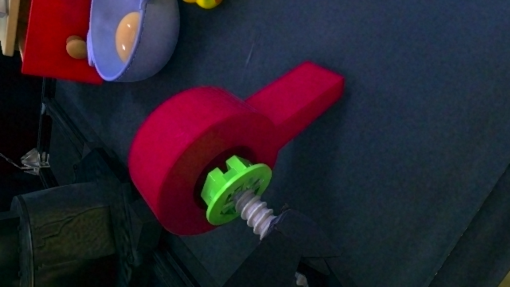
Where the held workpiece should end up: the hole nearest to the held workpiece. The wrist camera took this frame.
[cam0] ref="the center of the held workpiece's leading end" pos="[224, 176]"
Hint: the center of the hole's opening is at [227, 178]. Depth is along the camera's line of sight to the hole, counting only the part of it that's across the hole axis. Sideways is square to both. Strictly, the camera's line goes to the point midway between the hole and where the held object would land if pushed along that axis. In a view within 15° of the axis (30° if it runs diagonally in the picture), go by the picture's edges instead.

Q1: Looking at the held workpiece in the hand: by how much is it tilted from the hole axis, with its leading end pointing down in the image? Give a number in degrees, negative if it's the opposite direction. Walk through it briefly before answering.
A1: Leading end at [224, 176]
20 mm back along its center line: [253, 208]
If it were straight, that would be at [253, 204]
The difference has a component of 3.3 px down in the image
At about 2.45 px/mm, that's 3.3 / 2.45 = 1.3 mm
Its rear end leans asin(1.3 / 20) = 4° that way, so its leading end points up in the image
Final answer: -4
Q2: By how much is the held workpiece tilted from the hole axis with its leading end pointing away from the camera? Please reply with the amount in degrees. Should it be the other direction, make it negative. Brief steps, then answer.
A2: Leading end at [224, 176]
20 mm back along its center line: [253, 208]
If it were straight, that would be at [253, 204]
The difference has a component of 2.9 px farther from the camera
At about 1.07 px/mm, that's 2.9 / 1.07 = 2.7 mm
Its rear end leans asin(2.7 / 20) = 8° that way, so its leading end points closer to the camera
Final answer: -8
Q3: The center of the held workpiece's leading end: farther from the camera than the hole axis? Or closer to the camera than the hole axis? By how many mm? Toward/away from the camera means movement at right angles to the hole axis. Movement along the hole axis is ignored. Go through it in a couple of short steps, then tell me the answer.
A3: Leading end at [224, 176], hole at [227, 178]
Gap along the axis ≈ 3.2 mm
Pushed straight in, it lands at [220, 172]
Its miss has a component of 9.2 px closer to the camera
Scale that way ≈ 1.21 px/mm
Offset = 9.2 / 1.21 = 7.6 mm
Final answer: closer, 7.6 mm
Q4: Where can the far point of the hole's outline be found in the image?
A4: [241, 192]
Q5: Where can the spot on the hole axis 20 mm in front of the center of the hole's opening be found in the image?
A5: [254, 205]
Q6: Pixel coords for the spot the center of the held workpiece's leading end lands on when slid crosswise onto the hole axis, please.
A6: [231, 182]
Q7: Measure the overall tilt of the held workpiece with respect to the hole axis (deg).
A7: 9°
